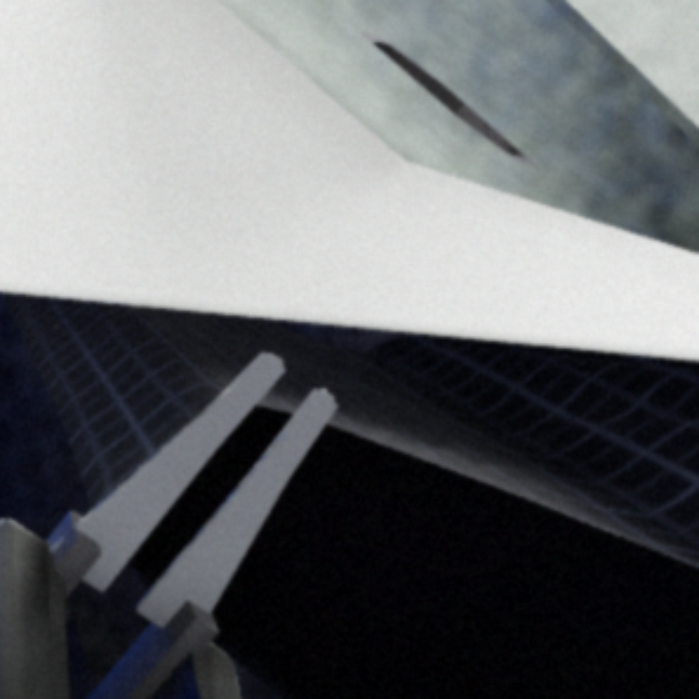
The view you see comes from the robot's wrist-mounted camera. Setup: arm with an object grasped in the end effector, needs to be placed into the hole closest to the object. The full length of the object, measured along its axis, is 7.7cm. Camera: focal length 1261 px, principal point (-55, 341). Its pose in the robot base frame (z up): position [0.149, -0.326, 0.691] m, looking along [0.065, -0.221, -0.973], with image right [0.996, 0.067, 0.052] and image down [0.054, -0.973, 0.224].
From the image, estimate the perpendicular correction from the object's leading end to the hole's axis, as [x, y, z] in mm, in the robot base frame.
[-3.3, 2.1, -4.5]

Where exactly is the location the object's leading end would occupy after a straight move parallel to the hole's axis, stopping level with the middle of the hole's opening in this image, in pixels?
(504, 129)

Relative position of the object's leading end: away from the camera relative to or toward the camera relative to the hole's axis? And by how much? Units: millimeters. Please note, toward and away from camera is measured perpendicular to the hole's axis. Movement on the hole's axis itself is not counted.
2.6 mm toward

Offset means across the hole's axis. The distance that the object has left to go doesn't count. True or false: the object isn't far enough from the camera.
True

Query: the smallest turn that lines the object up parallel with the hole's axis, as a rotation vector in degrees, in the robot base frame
[-3, 2, -1]

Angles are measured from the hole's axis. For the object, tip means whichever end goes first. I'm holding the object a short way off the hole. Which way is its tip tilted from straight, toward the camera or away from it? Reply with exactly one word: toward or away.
toward

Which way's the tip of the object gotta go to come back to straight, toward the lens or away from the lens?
Away

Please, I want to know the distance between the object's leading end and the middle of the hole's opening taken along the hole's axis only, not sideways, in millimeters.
27.8

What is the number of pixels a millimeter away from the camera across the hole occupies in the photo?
2.6

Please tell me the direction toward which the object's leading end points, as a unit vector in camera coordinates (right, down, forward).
[0.58, -0.79, -0.21]

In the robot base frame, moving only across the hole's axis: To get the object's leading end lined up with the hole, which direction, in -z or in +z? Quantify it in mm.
4.5 mm -z

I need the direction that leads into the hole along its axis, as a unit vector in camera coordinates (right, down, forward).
[0.60, -0.79, -0.15]

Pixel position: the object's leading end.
(303, 375)

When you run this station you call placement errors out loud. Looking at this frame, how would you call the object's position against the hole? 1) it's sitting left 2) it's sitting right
2
